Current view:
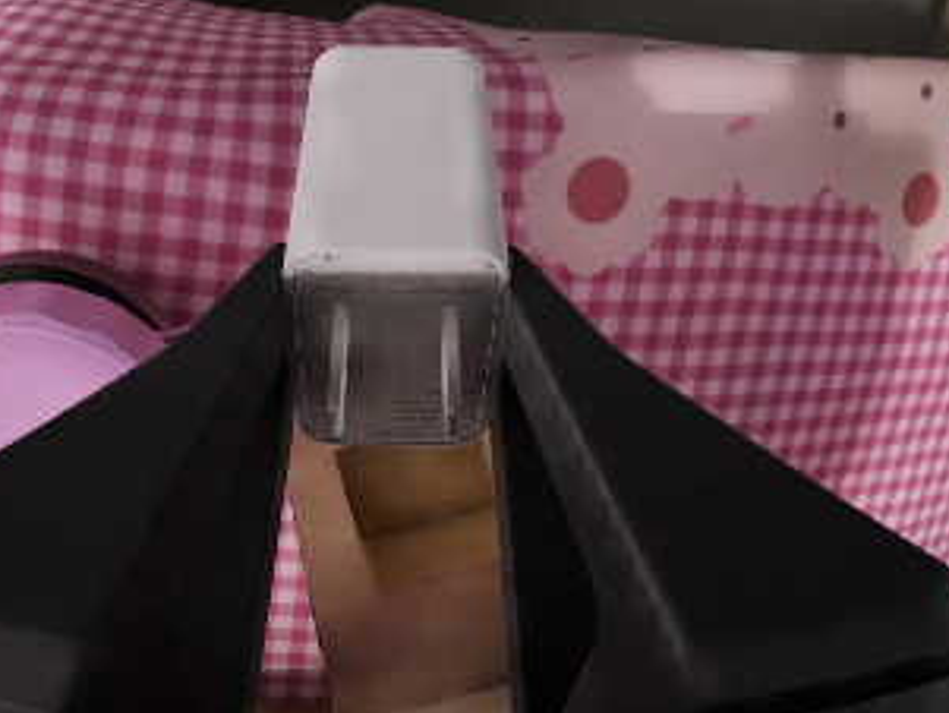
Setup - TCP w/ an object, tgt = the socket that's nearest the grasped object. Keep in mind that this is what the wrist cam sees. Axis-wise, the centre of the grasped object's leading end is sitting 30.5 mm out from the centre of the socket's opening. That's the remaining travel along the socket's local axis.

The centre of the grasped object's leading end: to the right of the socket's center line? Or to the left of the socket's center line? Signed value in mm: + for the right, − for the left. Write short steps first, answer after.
Leading end at [393, 332], socket at [434, 490]
Gap along the axis ≈ 30.5 mm
Pushed straight in, it lands at [425, 489]
Its miss has a component of 9.2 px to the left
Scale that way ≈ 5.95 px/mm
Offset = 9.2 / 5.95 = 1.5 mm
=> -1.5

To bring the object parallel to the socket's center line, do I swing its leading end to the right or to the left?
Right

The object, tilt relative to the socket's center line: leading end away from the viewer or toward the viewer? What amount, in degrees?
Away, 29 degrees

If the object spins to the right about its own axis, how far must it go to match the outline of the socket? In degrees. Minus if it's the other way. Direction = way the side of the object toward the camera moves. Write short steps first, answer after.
Across its leading end, its midline runs from [320, 330] to [466, 332]
Matched to the socket, that would run from [321, 344] to [463, 319]
So it's rolled about 15° to the left
=> +15
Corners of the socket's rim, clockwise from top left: [331, 448], [477, 411], [565, 536], [375, 591]
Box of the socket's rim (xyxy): [331, 411, 565, 591]
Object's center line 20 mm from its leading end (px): [396, 243]
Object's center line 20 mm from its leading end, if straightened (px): [370, 213]
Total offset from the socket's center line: 1.7 mm
